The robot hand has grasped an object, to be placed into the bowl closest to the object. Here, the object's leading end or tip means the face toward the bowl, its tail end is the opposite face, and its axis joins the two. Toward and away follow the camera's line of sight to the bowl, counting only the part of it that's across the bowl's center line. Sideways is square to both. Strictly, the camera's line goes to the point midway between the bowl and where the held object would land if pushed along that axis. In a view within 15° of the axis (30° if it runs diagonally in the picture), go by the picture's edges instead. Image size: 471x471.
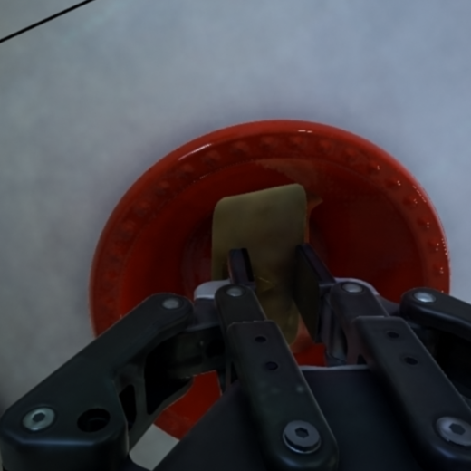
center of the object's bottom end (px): (256, 269)
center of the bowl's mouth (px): (275, 309)
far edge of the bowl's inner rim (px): (332, 422)
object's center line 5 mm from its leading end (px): (259, 274)
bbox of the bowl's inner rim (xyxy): [122, 159, 423, 436]
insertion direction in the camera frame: [-0.06, -0.25, 0.97]
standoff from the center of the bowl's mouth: 3 mm
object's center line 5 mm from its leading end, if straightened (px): (259, 273)
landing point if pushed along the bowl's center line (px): (255, 266)
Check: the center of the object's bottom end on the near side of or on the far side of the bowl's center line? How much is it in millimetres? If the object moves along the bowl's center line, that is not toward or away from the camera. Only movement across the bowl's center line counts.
21 mm to the near side
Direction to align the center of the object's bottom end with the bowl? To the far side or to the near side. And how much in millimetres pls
21 mm to the far side
